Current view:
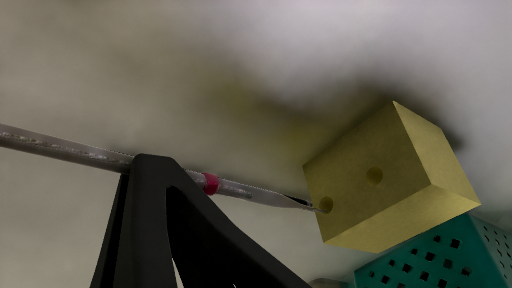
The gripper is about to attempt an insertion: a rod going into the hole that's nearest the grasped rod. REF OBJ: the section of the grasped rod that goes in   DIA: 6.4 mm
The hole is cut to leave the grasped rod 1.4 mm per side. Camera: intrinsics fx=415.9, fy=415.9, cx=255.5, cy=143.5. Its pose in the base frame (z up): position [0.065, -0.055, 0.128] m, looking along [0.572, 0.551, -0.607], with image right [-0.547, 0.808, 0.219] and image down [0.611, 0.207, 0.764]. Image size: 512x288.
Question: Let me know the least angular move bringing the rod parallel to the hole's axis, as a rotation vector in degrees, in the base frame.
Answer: [1, 0, 1]
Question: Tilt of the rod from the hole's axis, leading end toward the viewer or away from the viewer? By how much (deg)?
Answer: away, 1°
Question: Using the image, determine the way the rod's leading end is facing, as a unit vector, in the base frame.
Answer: [0.10, 0.99, -0.02]
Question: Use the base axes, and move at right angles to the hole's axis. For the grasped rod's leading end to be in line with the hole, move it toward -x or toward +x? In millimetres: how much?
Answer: +x, 1.7 mm
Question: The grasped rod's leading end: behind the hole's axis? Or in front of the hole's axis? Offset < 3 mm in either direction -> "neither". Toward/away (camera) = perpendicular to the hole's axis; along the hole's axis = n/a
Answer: in front
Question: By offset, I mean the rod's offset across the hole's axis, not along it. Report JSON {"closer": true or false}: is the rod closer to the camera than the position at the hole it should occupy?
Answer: {"closer": true}
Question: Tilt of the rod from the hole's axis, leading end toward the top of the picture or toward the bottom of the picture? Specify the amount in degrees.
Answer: up, 1°
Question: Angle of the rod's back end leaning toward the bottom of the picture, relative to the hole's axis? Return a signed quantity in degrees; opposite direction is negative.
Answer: 1
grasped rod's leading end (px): (327, 212)
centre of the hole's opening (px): (326, 205)
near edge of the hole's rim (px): (332, 207)
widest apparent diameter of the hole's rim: 18 px
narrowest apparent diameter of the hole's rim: 14 px
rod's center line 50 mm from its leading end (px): (248, 193)
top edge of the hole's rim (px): (328, 196)
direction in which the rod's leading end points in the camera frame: [0.74, 0.25, 0.62]
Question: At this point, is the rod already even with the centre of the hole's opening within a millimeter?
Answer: no
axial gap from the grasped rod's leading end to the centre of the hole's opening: 3.7 mm
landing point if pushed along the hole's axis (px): (332, 213)
